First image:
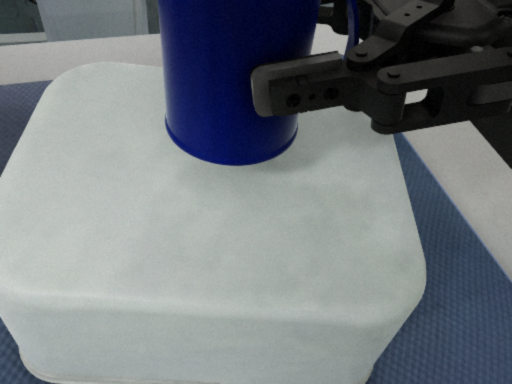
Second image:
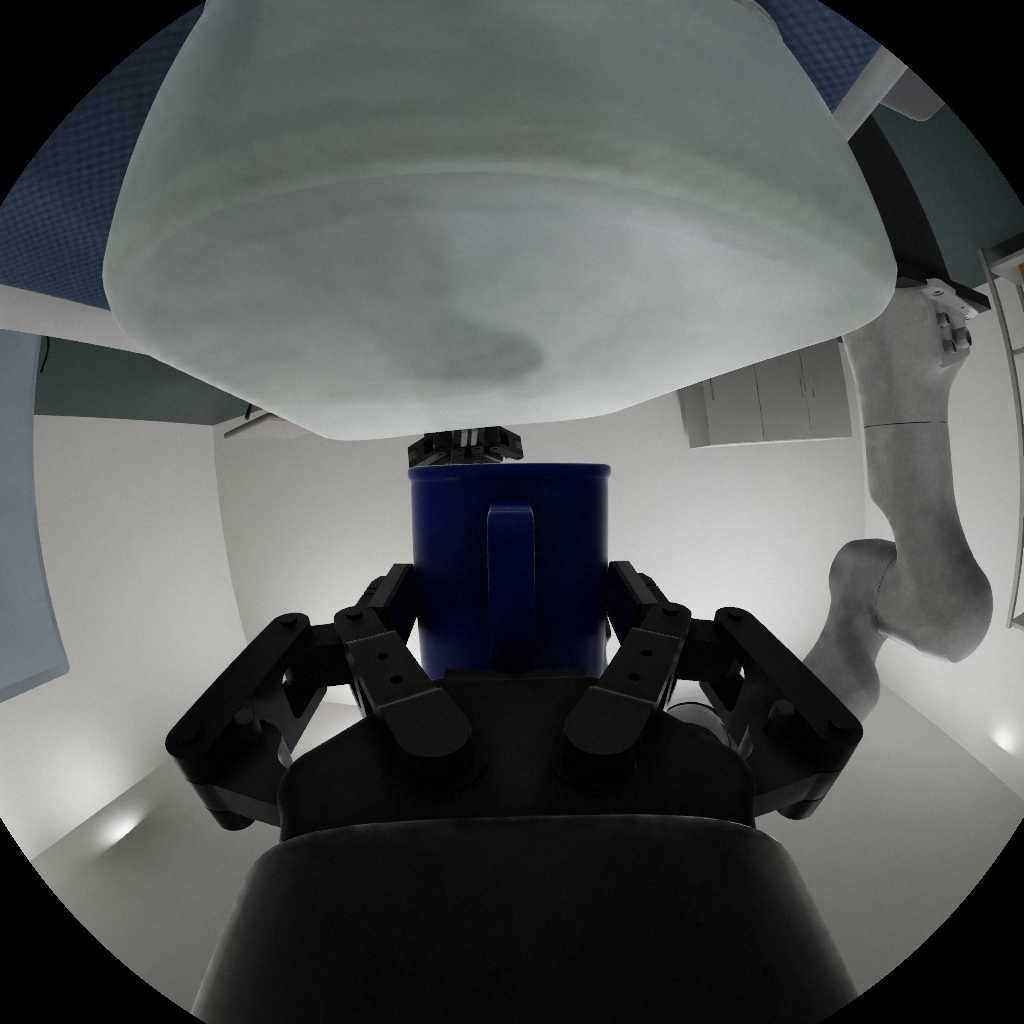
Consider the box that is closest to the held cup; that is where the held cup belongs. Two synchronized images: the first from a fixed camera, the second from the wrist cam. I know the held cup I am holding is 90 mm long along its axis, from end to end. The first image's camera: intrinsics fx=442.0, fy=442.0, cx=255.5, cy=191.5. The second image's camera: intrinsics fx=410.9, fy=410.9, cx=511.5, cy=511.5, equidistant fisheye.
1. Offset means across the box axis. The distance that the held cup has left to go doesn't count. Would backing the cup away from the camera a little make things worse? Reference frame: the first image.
Yes
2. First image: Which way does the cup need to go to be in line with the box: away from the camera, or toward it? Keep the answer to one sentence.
It needs to go toward the camera.
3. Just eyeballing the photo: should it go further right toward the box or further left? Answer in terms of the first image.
It should go further left.
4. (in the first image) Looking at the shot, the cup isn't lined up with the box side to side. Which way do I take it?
Left
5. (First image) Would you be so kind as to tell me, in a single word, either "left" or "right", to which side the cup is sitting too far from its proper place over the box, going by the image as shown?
right
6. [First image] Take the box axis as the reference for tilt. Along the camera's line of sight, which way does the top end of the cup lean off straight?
Away from the camera
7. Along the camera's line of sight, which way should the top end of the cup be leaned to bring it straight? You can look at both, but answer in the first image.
Toward the camera
